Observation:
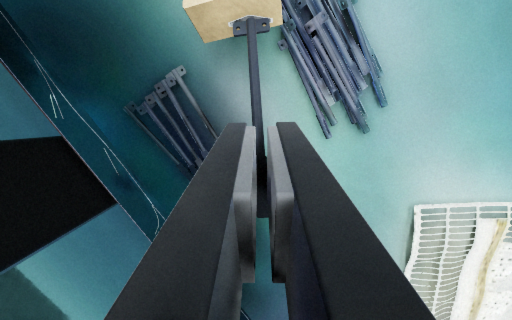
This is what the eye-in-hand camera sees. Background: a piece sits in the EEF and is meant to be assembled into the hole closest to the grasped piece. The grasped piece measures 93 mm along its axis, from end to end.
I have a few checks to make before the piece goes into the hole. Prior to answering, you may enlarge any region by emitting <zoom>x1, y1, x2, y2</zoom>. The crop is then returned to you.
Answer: <zoom>140, 0, 340, 200</zoom>
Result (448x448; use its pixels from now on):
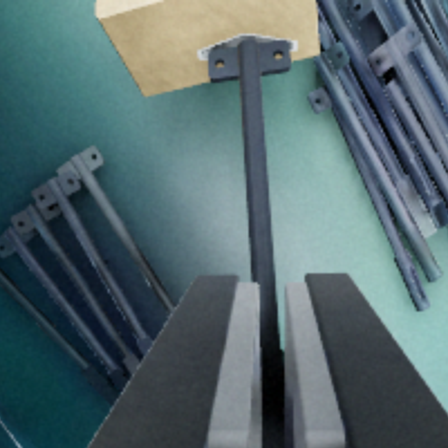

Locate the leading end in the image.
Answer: (247, 45)

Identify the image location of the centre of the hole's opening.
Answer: (246, 48)

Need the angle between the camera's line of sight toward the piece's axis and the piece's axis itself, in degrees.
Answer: 42 degrees

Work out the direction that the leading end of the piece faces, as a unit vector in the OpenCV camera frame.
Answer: [-0.06, -0.98, 0.18]

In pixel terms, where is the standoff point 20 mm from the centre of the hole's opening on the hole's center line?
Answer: (251, 122)

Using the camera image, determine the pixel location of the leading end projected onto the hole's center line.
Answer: (247, 60)

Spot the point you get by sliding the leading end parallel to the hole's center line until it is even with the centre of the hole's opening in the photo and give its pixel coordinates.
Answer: (246, 32)

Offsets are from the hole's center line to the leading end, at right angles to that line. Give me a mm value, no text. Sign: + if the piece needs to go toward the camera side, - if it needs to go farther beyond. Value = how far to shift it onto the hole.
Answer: -4

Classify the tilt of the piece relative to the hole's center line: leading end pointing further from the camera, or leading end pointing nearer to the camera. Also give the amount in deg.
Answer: Nearer, 1 degree

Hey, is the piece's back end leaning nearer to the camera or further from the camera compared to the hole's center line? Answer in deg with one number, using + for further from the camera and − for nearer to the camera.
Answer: 1
